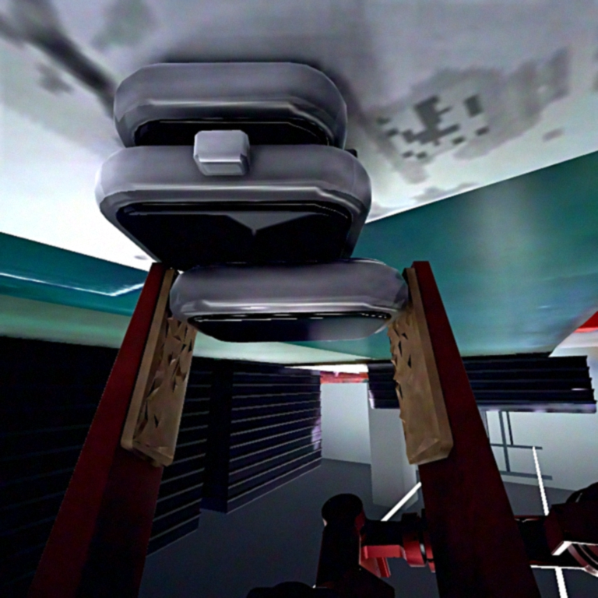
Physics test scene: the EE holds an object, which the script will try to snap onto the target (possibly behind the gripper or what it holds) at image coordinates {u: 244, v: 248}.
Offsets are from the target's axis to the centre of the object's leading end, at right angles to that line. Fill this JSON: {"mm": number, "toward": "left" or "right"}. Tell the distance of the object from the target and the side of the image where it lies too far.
{"mm": 10.8, "toward": "right"}

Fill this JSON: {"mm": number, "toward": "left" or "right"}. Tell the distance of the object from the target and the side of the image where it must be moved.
{"mm": 10.8, "toward": "left"}

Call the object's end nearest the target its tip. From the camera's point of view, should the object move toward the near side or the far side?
Toward the near side.

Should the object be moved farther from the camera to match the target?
No
